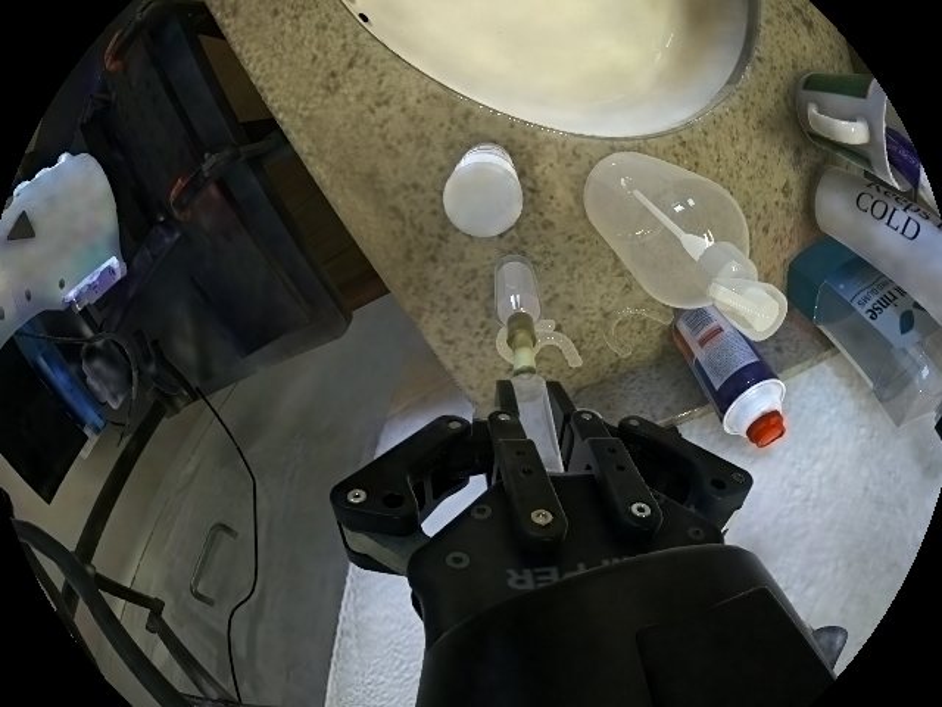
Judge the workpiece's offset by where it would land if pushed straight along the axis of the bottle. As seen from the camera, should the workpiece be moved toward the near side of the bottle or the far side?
far

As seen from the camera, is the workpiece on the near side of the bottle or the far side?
near

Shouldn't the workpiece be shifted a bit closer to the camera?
No

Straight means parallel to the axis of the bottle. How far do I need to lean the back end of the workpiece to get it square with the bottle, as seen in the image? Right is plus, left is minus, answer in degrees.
-4°

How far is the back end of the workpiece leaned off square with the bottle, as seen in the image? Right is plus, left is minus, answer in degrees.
4°
